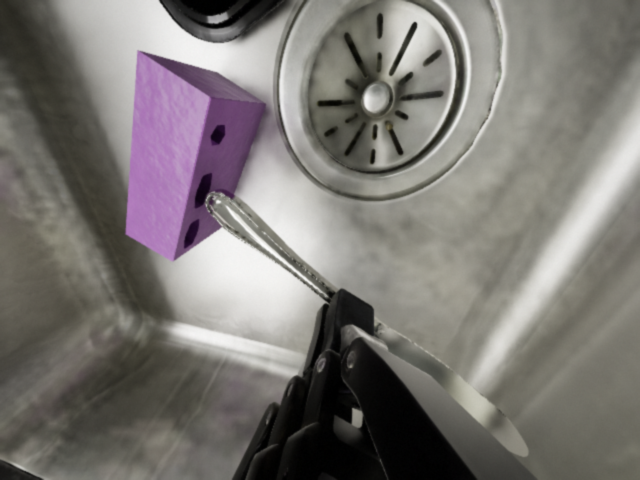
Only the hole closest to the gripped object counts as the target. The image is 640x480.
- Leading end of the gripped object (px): x=208, y=195
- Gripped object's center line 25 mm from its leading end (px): x=242, y=222
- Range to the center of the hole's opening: 14.7 cm
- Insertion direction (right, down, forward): [-0.85, -0.53, -0.06]
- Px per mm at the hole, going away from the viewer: 0.9
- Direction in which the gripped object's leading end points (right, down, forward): [-0.78, -0.63, 0.02]
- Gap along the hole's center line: 3.4 mm
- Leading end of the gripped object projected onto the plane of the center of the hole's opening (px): x=203, y=192
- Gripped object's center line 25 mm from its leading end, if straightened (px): x=247, y=218

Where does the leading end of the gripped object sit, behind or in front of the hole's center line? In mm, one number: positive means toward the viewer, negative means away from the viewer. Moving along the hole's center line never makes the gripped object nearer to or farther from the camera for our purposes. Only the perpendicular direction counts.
-1.0

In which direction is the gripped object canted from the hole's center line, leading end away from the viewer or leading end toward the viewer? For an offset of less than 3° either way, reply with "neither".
Away

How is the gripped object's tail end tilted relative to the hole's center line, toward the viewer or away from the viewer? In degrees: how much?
4° toward

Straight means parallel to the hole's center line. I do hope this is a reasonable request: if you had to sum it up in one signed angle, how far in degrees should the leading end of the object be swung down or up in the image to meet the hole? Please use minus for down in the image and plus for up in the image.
-7°

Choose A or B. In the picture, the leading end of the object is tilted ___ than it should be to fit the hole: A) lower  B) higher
B
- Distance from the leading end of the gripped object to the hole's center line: 1.0 mm
